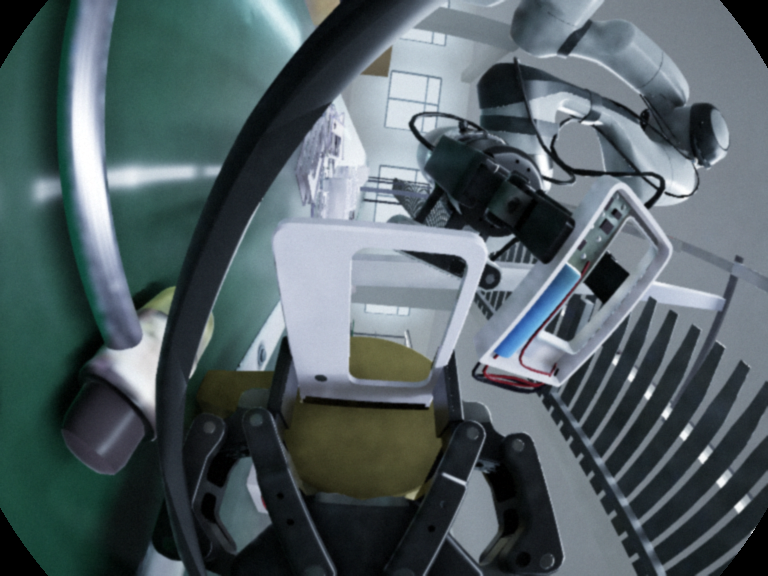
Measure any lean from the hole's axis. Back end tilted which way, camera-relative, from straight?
Toward the camera.
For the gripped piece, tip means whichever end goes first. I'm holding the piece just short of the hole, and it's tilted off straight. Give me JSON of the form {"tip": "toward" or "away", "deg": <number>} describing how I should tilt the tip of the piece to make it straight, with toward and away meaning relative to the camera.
{"tip": "toward", "deg": 7}
